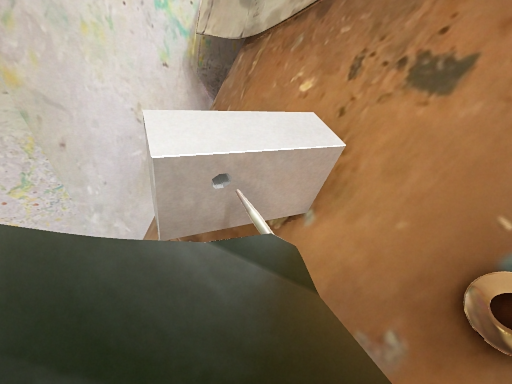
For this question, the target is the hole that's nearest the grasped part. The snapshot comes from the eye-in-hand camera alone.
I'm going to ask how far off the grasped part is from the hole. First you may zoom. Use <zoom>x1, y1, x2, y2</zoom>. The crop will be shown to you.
<zoom>190, 160, 290, 260</zoom>
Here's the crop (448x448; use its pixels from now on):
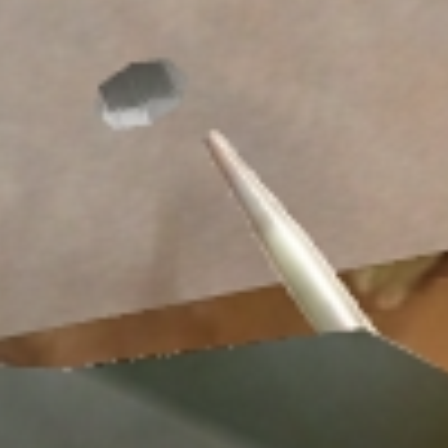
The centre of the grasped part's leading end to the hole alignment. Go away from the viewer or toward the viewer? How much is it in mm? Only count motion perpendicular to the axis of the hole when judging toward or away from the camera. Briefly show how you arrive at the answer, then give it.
Leading end at (206, 132), hole at (141, 94)
Gap along the axis ≈ 4.3 mm
Pushed straight in, it lands at (193, 102)
Its miss has a component of 28.1 px away from the viewer
Scale that way ≈ 6.62 px/mm
Offset = 28.1 / 6.62 = 4.2 mm
Answer: toward, 4.2 mm
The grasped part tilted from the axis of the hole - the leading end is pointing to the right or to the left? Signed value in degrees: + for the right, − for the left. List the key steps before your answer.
Leading end at (206, 132)
20 mm back along its center line: (320, 295)
If it were straight, that would be at (279, 291)
The difference has a component of 38.6 px to the right
At about 10.94 px/mm, that's 38.6 / 10.94 = 3.5 mm
Its rear end leans asin(3.5 / 20) = 10° that way, so its leading end points to the left
Answer: -10
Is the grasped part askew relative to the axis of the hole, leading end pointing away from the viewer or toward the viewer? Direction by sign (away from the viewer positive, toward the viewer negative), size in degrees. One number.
-17
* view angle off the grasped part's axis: 69°
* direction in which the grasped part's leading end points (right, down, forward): [-0.56, -0.77, 0.31]
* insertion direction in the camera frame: [-0.37, -0.71, 0.59]
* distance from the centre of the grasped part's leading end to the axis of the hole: 6.1 mm
